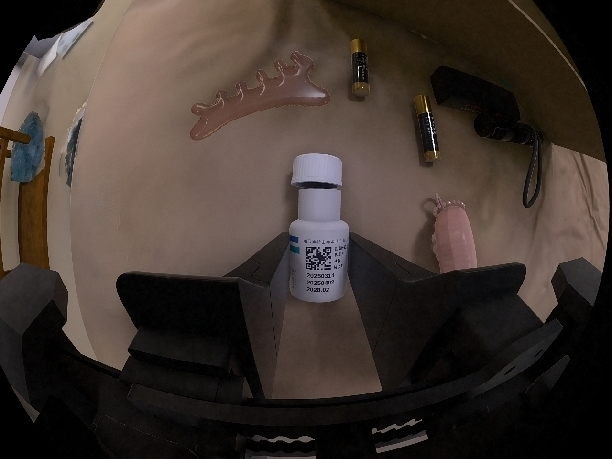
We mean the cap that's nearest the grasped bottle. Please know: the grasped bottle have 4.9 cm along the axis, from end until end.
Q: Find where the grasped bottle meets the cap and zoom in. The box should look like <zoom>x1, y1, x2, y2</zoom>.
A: <zoom>210, 170, 400, 360</zoom>
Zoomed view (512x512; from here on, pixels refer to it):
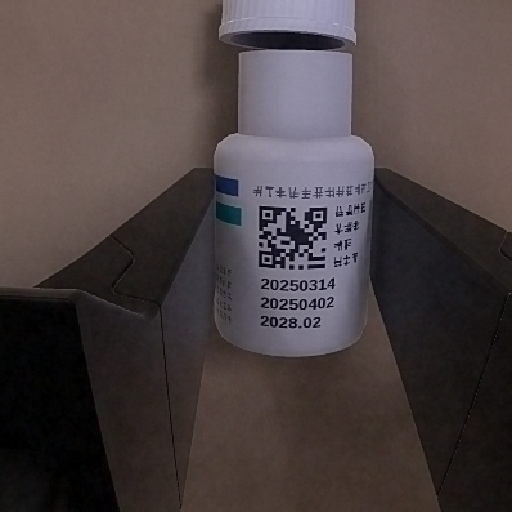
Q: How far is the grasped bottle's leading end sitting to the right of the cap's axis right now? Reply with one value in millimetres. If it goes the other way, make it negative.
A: 2
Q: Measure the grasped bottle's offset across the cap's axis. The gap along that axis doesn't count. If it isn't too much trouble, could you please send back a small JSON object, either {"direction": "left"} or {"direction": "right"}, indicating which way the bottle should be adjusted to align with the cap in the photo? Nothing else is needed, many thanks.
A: {"direction": "left"}
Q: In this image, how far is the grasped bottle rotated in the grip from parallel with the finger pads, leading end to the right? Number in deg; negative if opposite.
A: 0
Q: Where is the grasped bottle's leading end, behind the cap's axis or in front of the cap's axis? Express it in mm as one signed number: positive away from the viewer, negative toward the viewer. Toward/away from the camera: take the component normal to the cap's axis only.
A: -8
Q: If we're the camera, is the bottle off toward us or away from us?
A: toward us
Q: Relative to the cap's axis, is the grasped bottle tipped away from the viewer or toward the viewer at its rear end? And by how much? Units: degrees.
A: 4° away
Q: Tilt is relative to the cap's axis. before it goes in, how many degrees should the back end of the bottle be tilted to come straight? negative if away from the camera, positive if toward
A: +4°
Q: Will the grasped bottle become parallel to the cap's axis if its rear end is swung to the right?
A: No
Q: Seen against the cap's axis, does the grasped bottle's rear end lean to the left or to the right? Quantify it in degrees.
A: 2° right
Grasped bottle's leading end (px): [295, 54]
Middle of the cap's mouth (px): [287, 41]
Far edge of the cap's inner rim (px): [287, 50]
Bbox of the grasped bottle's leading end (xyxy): [239, 49, 352, 57]
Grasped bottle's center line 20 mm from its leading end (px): [294, 172]
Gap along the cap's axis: 3 mm
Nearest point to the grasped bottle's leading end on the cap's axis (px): [286, 59]
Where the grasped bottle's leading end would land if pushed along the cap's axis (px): [296, 35]
